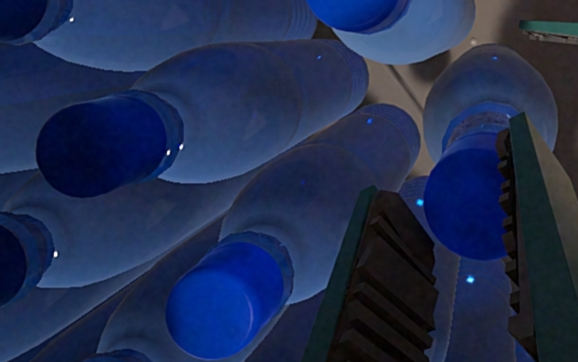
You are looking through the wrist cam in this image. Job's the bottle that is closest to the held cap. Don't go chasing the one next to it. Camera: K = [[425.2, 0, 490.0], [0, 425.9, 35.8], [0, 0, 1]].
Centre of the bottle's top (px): x=489, y=166
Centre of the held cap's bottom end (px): x=487, y=183
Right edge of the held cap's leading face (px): x=541, y=188
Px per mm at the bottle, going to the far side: 3.5
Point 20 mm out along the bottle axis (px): x=489, y=193
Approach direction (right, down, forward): [0.00, -0.01, 1.00]
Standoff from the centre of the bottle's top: 6 mm
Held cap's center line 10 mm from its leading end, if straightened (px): x=487, y=198
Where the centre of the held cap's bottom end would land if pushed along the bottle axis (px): x=487, y=176
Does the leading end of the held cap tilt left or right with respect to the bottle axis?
Right
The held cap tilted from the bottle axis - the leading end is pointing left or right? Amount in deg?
10 degrees right
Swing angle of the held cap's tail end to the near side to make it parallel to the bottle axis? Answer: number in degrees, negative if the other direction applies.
5
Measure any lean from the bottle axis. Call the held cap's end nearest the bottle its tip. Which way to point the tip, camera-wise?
Away from the camera.
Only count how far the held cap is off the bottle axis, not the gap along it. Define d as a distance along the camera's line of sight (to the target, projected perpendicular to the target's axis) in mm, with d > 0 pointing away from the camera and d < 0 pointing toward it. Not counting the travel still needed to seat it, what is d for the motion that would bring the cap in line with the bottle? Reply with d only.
-3
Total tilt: 11 degrees
